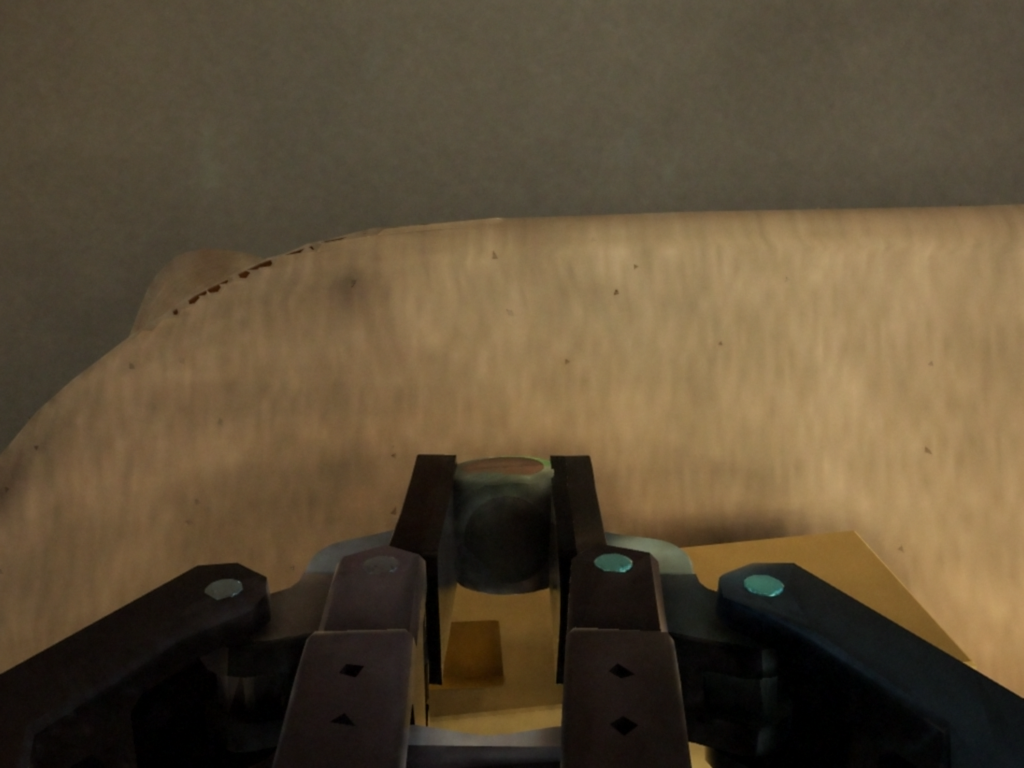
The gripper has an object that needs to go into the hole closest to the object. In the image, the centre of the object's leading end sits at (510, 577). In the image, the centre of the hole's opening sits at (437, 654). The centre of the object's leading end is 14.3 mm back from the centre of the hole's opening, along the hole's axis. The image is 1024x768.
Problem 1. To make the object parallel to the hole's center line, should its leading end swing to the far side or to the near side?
far side

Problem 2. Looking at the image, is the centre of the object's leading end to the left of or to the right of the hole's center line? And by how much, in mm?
right, 14 mm

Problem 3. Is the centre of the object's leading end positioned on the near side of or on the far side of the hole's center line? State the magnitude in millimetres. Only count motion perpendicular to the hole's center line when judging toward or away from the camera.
near side, 3 mm

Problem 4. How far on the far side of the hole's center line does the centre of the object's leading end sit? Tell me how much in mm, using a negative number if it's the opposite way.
-3

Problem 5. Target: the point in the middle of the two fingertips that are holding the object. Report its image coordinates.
(507, 506)

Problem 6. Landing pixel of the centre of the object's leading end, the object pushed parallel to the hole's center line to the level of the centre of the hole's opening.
(517, 653)
